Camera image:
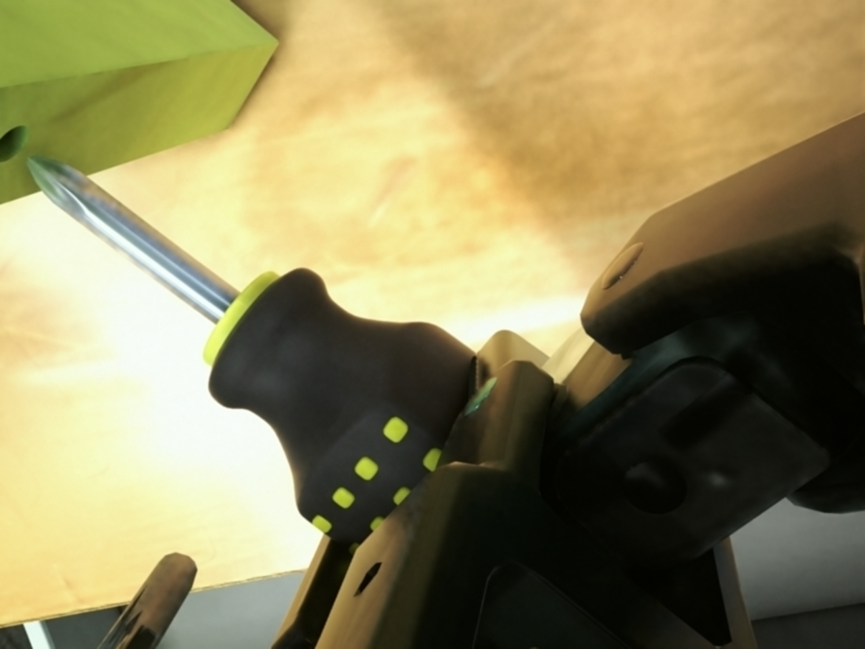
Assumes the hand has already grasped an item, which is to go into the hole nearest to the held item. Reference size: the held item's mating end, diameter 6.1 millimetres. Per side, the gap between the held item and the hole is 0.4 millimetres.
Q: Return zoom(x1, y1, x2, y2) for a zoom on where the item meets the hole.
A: zoom(0, 80, 240, 320)
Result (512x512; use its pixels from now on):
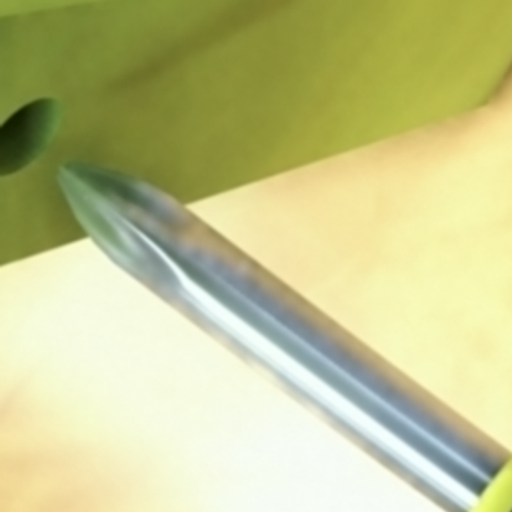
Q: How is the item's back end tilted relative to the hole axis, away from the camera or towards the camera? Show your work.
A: Leading end at [64, 169]
30 mm back along its center line: [404, 427]
If it were straight, that would be at [398, 443]
The difference has a component of 5.4 px towards the camera
At about 3.13 px/mm, that's 5.4 / 3.13 = 1.7 mm
Its back end leans asin(1.7 / 30) = 3° that way, so its leading end points away from the camera
Answer: Towards
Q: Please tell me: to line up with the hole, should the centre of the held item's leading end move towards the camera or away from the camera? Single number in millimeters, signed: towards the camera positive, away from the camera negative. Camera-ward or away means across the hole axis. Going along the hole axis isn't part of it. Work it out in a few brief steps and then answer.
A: Leading end at [64, 169], hole at [24, 137]
Gap along the axis ≈ 3.4 mm
Pushed straight in, it lands at [25, 138]
Its miss has a component of 2.2 px away from the camera
Scale that way ≈ 7.04 px/mm
Offset = 2.2 / 7.04 = 0.3 mm
Answer: 0.3
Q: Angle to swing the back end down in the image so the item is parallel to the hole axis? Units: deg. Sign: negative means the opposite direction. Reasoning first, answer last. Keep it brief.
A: Leading end at [64, 169]
30 mm back along its center line: [404, 427]
If it were straight, that would be at [398, 443]
The difference has a component of 16.3 px up in the image
At about 14.4 px/mm, that's 16.3 / 14.4 = 1.1 mm
Its back end leans asin(1.1 / 30) = 2° that way, so its leading end points down in the image
Answer: 2
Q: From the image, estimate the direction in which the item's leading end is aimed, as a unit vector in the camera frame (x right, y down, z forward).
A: [-0.80, -0.60, 0.01]
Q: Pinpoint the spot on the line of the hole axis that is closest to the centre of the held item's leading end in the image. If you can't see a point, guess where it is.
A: [62, 168]
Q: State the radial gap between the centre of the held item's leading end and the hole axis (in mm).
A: 0.3
